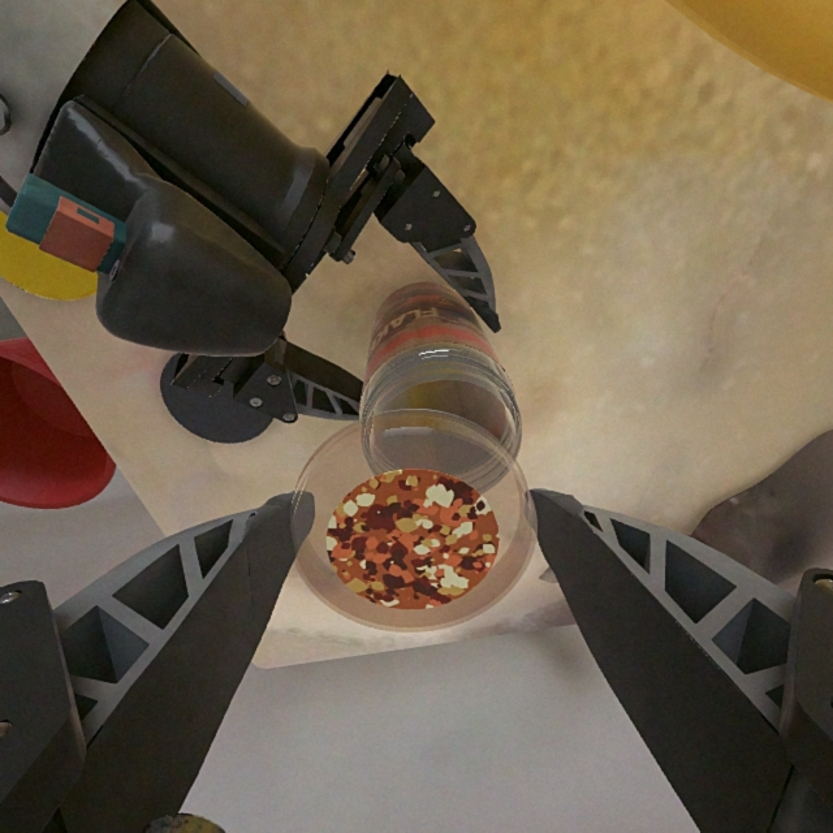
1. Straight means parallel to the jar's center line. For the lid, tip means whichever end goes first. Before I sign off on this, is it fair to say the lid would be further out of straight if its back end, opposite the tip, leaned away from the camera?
No

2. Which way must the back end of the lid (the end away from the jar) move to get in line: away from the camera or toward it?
Away from the camera

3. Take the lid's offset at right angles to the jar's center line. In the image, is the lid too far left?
Yes

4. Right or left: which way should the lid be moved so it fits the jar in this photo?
right

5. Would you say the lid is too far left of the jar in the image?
Yes

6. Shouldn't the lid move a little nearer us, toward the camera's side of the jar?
No

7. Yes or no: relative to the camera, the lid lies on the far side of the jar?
No
